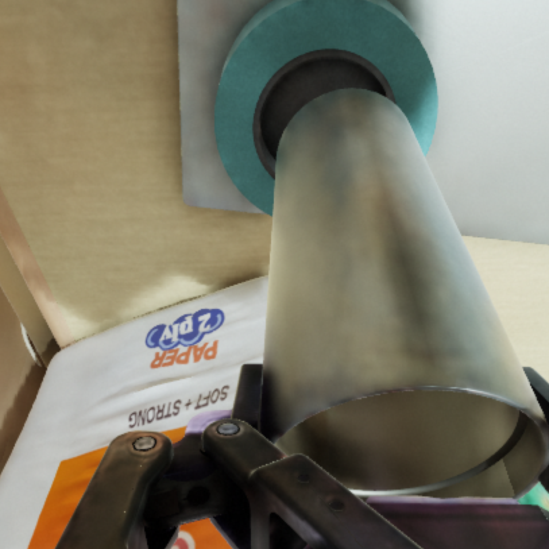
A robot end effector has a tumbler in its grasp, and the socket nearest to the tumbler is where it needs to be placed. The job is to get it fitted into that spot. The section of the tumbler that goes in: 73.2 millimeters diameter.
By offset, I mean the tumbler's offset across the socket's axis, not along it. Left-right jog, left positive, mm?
8.5 mm
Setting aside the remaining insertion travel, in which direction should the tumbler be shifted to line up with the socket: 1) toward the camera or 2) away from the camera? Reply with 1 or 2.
1
